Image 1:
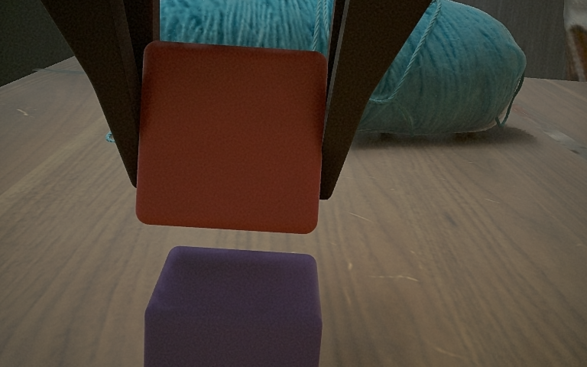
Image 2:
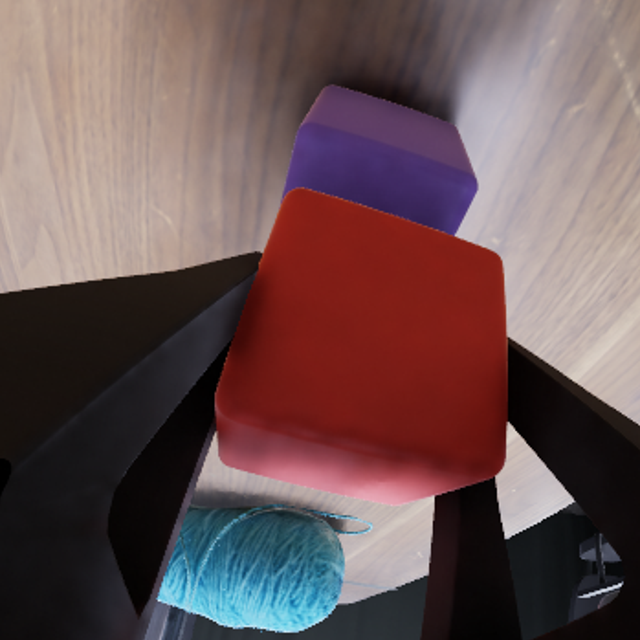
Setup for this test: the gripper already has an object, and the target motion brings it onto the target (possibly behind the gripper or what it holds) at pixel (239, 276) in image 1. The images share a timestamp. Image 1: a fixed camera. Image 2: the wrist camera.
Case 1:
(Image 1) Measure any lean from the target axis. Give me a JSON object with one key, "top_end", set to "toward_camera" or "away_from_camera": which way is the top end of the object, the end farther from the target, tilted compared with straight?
{"top_end": "away_from_camera"}
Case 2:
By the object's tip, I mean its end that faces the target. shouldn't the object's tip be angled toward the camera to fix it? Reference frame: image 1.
no
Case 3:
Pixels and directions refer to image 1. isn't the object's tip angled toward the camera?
yes
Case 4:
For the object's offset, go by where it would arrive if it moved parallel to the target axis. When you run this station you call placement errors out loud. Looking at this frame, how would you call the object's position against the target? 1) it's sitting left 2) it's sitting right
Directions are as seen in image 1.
1
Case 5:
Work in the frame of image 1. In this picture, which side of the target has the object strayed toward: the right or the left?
It has strayed toward the left.
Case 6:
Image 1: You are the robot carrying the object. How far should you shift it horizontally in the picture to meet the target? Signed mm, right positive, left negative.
+3 mm
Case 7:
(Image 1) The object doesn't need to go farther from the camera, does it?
No, it doesn't.
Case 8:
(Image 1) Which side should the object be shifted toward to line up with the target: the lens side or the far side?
the lens side
